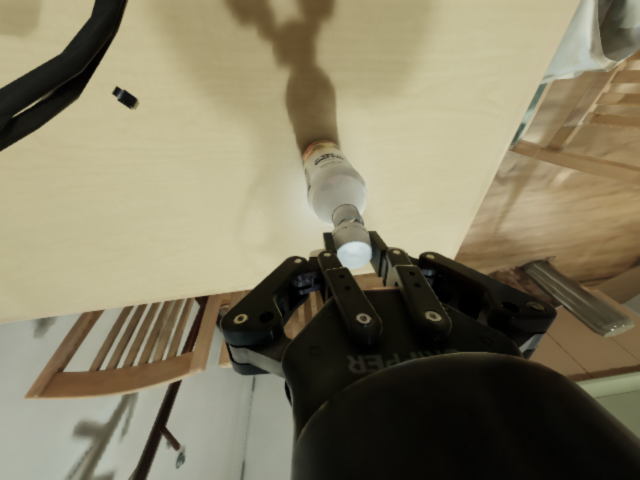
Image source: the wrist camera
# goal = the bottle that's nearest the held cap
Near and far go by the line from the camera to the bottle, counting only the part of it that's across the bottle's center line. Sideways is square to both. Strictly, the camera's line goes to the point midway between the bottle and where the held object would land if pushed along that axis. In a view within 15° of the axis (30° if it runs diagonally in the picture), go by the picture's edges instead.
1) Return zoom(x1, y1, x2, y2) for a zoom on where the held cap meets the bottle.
zoom(300, 190, 400, 290)
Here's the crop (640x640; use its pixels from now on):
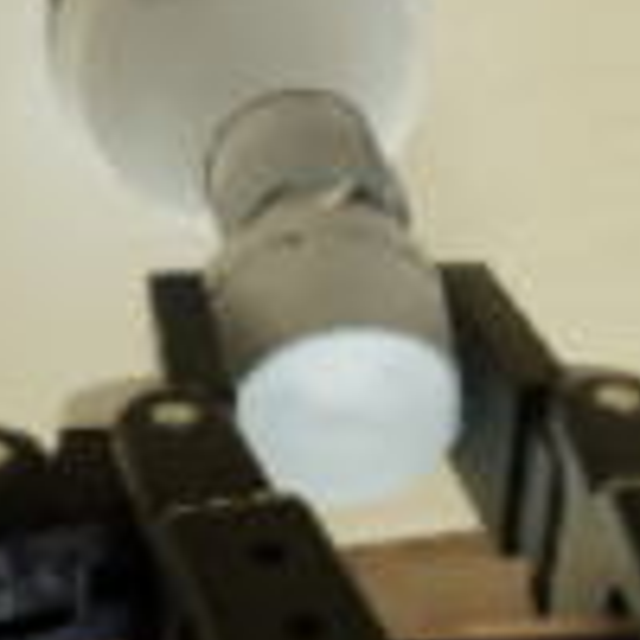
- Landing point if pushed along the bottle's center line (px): x=294, y=253
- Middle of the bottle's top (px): x=322, y=246
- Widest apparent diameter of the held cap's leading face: 249 px
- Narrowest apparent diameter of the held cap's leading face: 192 px
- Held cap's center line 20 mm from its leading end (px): x=339, y=405
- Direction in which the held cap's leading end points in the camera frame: [-0.04, -0.62, 0.78]
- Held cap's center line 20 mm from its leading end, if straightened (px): x=351, y=404
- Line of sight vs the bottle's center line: 38°
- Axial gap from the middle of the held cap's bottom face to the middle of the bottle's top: 11.8 mm
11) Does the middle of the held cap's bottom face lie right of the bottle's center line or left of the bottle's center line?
Left
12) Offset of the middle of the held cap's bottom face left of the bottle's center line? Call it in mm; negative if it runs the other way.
4.1
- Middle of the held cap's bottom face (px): x=313, y=304
